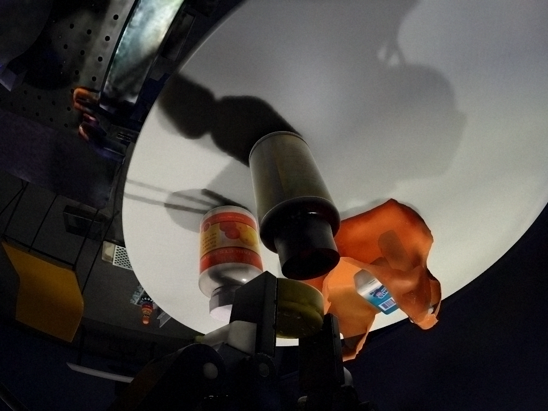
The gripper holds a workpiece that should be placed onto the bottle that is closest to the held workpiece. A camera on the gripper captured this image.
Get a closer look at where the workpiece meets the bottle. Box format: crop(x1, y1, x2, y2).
crop(160, 200, 370, 410)
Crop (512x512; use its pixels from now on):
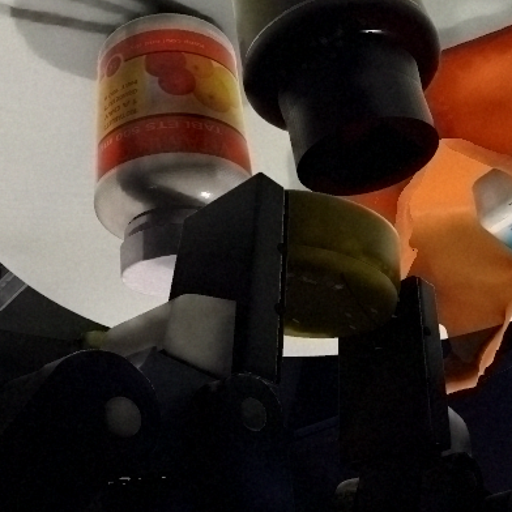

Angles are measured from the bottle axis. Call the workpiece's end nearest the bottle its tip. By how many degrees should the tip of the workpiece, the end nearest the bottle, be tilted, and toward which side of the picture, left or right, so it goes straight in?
17° to the left

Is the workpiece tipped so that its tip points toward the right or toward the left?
Its tip points toward the right.

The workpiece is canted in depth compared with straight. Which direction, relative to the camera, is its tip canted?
Away from the camera

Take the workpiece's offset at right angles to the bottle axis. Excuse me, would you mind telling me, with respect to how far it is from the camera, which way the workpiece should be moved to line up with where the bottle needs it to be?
Farther from the camera

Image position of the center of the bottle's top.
x=369, y=159

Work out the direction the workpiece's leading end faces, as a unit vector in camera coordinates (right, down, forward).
[0.15, -0.67, 0.73]

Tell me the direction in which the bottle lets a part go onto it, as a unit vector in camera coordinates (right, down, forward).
[-0.15, -0.70, 0.69]

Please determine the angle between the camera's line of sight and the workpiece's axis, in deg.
63°

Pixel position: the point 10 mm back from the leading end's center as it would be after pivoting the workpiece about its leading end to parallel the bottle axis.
x=311, y=284

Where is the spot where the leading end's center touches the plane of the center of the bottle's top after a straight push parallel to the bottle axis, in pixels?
x=288, y=171

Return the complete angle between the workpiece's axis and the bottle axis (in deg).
18°
